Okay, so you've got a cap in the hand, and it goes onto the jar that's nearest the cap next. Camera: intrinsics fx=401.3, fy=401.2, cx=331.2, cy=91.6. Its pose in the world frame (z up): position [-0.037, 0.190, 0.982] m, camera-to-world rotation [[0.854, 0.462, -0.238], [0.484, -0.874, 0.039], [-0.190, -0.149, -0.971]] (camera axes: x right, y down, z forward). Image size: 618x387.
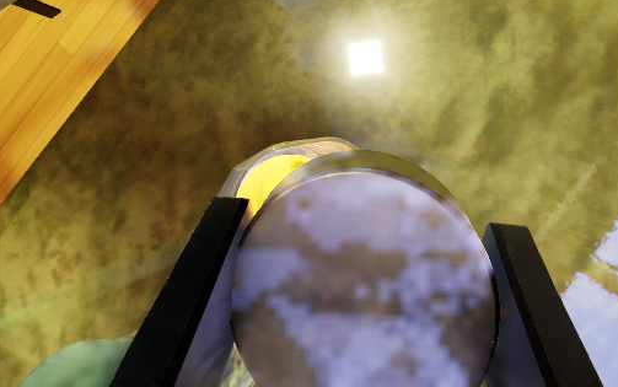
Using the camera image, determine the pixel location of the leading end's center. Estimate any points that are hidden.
[360, 268]
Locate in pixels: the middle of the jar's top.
[279, 221]
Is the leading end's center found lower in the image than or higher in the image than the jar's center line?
Lower
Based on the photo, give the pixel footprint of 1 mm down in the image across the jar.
3.8
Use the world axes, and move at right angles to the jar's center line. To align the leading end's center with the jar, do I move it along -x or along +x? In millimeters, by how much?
-x, 23.6 mm
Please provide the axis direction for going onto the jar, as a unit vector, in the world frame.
[0.00, 0.00, -1.00]
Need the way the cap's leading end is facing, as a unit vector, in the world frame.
[-0.13, 0.10, -0.99]
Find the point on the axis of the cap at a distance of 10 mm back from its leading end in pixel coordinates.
[357, 295]
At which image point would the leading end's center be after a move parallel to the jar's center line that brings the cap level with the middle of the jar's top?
[373, 239]
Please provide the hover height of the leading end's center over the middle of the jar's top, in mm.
27.1 mm
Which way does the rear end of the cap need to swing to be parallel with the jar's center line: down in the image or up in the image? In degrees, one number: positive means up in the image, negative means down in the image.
+9
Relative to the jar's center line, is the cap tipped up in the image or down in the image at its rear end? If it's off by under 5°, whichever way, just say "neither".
Down
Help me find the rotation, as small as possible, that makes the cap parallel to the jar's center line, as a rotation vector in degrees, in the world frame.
[-6, -7, 0]
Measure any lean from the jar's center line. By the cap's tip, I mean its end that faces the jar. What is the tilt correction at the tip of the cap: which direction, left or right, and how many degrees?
Right, 4°
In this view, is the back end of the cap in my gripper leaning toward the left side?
No
